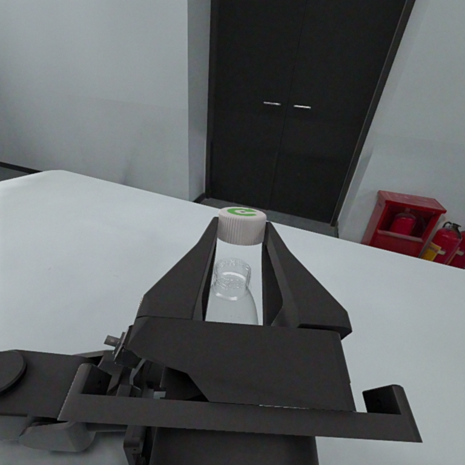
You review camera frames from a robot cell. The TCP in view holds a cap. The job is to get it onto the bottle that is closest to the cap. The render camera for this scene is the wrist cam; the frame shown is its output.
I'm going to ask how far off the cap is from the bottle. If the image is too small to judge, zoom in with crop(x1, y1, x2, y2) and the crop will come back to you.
crop(160, 180, 280, 300)
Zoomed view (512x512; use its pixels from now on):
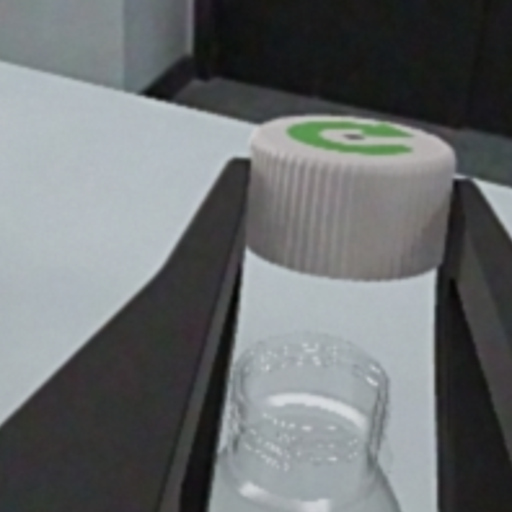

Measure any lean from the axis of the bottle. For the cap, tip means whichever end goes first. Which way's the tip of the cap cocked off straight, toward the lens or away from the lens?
Toward

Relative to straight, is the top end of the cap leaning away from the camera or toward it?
It leans 12 degrees away from the camera.

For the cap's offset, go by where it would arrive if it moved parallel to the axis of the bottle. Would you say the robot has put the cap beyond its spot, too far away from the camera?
No

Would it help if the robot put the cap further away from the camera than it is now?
Yes

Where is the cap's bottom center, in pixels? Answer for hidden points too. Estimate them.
(342, 243)

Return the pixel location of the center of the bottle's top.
(311, 378)

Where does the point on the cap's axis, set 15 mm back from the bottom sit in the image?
(352, 149)

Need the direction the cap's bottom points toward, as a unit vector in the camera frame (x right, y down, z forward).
[-0.09, 0.95, 0.31]

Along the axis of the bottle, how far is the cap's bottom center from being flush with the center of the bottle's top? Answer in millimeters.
30.8 mm

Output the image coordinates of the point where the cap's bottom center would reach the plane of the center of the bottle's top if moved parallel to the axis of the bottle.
(323, 396)

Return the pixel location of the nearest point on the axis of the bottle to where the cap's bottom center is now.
(328, 227)
